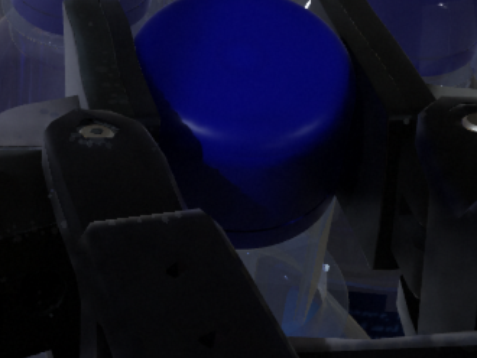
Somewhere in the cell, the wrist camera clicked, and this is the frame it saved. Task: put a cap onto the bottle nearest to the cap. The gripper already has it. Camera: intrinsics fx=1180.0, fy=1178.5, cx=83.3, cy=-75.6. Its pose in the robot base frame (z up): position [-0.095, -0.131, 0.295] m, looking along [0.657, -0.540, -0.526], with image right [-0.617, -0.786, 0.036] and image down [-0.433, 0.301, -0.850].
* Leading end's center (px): (230, 159)
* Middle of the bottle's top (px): (249, 192)
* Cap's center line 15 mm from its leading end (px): (238, 85)
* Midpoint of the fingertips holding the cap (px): (209, 60)
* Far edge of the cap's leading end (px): (241, 80)
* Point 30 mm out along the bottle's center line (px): (276, 17)
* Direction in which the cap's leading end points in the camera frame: [0.01, 0.76, 0.65]
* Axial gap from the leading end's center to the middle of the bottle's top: 6 mm
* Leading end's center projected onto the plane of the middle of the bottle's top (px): (225, 189)
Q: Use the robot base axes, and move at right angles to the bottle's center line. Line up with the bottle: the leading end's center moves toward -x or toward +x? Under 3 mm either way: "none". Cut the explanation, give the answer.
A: none
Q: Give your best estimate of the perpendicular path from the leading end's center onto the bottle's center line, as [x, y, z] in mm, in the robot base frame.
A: [-2.3, -2.4, 0.0]
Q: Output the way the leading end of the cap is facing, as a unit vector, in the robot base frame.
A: [0.09, -0.13, -0.99]
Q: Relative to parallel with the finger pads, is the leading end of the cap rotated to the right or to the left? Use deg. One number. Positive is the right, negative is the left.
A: 2.7
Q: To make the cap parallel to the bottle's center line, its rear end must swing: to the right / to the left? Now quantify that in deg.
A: 0.7 degrees right
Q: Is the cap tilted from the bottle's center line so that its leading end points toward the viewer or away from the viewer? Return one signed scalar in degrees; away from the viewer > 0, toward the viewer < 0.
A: 9.3
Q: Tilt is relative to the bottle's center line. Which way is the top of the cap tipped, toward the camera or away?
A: toward
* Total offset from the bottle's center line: 3 mm
